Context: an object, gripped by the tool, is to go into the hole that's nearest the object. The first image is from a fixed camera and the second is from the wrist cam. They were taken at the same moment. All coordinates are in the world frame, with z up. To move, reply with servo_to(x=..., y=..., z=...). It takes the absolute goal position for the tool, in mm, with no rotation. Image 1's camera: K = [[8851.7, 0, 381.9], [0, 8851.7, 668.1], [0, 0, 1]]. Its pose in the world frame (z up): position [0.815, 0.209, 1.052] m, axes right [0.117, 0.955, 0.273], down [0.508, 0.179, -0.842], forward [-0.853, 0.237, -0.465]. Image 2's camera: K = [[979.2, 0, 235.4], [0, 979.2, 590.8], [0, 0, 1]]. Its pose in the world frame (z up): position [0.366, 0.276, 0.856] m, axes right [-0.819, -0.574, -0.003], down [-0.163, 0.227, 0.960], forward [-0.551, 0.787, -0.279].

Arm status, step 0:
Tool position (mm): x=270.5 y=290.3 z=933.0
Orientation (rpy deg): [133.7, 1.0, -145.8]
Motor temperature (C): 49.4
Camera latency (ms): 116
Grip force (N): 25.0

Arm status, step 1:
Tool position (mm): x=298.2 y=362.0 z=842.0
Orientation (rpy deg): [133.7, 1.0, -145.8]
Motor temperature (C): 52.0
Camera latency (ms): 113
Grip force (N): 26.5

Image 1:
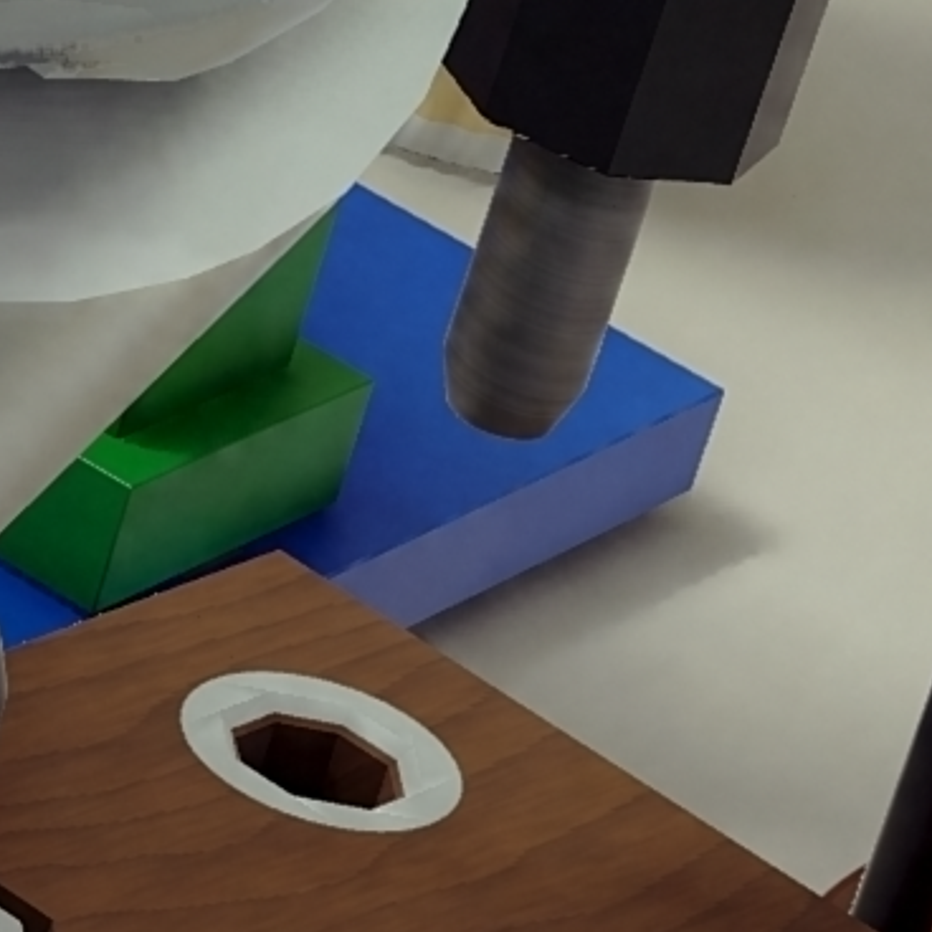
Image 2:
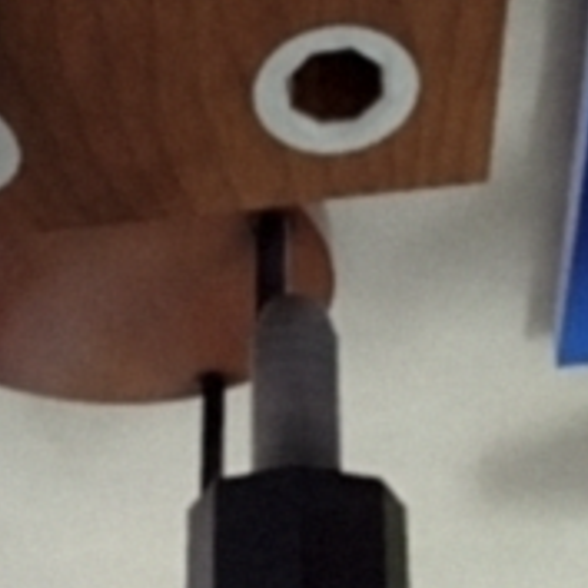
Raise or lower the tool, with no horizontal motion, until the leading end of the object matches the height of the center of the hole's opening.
servo_to(x=298.2, y=362.0, z=811.8)
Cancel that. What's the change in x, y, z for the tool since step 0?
x=27.7 y=71.7 z=-91.0
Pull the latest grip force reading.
26.5 N
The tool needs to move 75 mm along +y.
servo_to(x=298.2, y=437.0, z=842.0)
